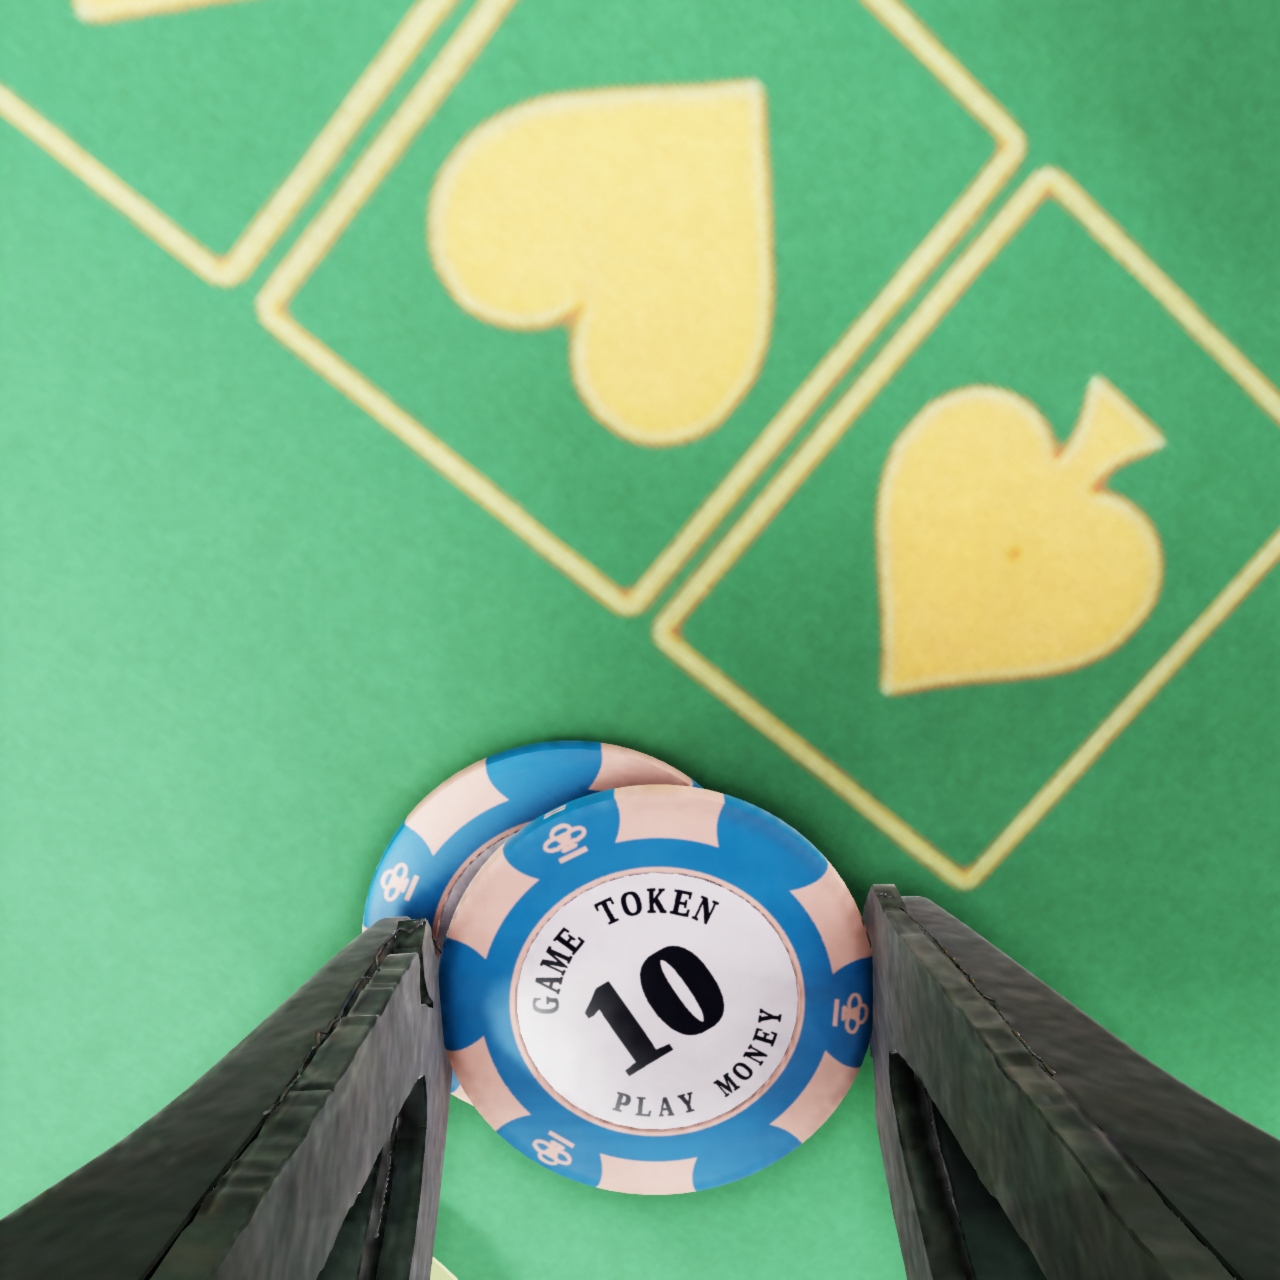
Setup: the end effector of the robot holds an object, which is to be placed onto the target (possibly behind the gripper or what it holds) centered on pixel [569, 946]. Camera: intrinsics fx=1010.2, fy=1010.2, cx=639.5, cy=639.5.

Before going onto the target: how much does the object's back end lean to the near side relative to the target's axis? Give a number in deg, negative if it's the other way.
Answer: +0.5
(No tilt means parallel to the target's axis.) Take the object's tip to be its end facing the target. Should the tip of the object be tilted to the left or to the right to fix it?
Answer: The tip should be tilted to the left.
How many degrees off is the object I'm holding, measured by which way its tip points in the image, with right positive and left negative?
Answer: 3.8°
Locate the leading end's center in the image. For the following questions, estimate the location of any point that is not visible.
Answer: (656, 985)
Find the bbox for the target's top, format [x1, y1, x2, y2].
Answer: [362, 749, 768, 1128]
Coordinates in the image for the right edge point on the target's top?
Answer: (772, 924)
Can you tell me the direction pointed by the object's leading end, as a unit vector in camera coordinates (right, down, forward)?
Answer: [-0.01, -0.19, 0.98]
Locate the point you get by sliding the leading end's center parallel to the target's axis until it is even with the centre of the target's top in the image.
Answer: (651, 957)
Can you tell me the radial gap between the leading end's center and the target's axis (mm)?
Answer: 8.2 mm
